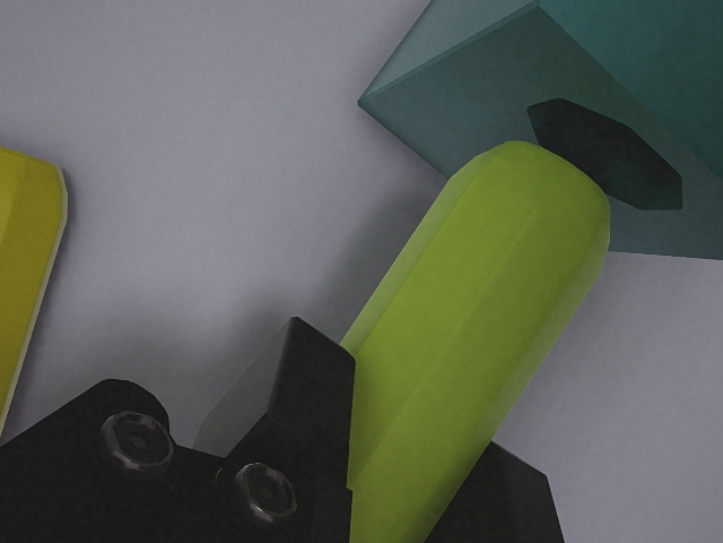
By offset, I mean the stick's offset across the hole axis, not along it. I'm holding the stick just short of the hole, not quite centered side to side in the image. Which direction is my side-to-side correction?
Rightward.
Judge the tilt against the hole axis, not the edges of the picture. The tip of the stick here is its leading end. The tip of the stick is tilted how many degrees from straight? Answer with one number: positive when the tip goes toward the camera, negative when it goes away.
+4°
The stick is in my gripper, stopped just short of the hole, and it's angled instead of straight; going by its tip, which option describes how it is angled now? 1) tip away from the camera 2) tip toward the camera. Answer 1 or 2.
2
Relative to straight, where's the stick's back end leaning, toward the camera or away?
It's leaning away from the camera.
